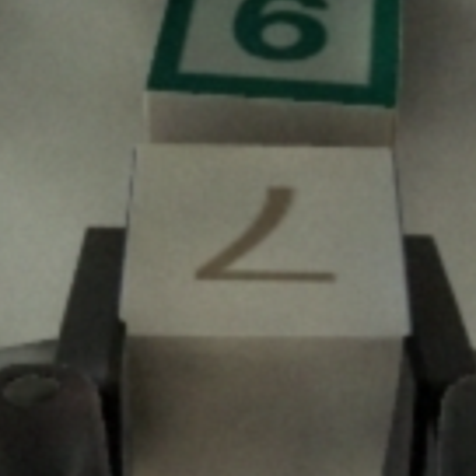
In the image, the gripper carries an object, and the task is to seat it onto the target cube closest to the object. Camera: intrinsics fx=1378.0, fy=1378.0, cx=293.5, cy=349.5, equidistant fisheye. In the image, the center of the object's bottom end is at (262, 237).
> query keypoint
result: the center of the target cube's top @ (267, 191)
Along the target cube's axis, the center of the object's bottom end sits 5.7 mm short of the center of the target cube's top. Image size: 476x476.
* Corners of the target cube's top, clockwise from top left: (141, 88), (400, 106), (380, 284), (152, 267)
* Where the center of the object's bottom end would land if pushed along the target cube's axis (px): (266, 205)
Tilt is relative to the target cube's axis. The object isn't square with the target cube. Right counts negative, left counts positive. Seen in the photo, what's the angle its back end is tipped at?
-5.1°
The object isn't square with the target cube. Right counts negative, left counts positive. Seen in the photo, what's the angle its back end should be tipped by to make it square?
5.1°
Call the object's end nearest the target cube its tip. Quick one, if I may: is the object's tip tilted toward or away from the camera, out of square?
Away
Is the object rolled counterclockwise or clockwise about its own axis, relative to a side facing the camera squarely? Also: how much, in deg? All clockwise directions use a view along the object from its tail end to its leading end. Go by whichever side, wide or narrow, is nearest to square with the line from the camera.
Clockwise, 1.2°
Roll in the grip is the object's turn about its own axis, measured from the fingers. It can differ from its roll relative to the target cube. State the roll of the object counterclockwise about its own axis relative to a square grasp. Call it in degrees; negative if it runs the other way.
0.7
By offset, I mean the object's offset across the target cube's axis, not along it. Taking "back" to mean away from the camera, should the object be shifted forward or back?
forward
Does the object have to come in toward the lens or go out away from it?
in
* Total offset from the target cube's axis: 0.2 cm
